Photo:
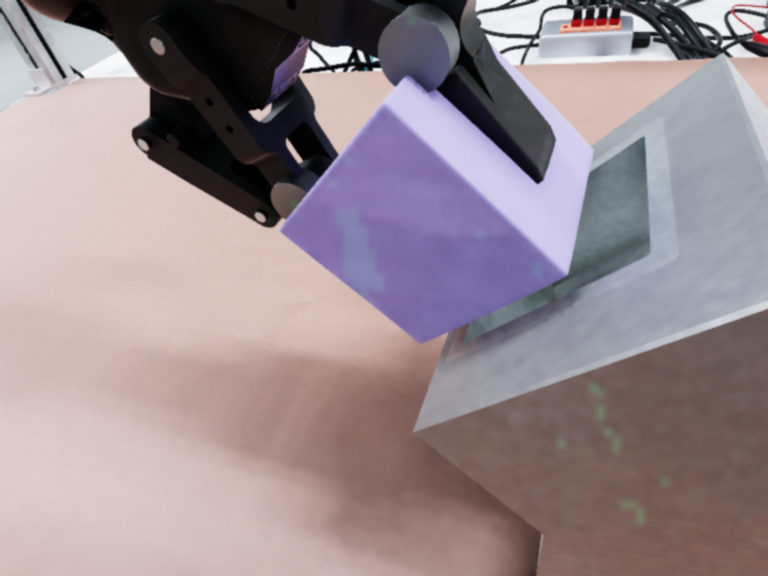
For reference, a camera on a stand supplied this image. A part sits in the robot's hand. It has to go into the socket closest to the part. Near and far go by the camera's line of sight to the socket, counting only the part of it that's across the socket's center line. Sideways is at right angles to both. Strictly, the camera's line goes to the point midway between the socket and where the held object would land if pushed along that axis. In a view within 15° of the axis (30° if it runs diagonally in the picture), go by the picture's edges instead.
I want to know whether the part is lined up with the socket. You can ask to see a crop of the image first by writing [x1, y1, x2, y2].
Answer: [300, 60, 750, 510]
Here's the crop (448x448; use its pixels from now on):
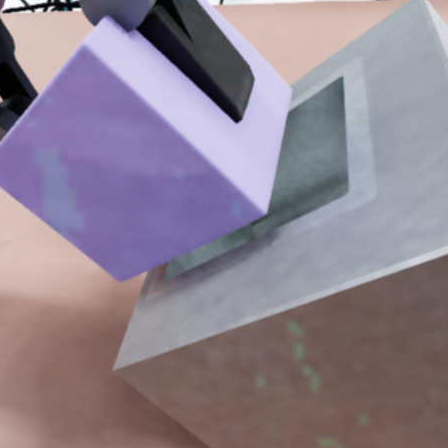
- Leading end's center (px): (204, 190)
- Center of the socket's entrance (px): (252, 179)
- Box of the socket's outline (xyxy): [161, 74, 349, 285]
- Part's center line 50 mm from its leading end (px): (91, 85)
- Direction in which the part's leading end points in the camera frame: [0.75, 0.62, 0.23]
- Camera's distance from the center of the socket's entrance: 16.5 cm
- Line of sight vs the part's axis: 69°
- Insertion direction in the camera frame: [0.74, 0.64, 0.23]
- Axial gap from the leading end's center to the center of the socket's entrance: 7.3 mm
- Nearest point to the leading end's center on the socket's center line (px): (237, 164)
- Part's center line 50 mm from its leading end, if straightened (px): (93, 83)
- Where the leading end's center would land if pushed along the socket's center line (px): (219, 204)

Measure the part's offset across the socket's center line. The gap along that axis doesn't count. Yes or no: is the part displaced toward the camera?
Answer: No

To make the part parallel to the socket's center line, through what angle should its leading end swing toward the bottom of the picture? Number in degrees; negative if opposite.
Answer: 1

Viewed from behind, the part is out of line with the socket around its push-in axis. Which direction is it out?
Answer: Clockwise
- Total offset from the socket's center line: 13.3 mm
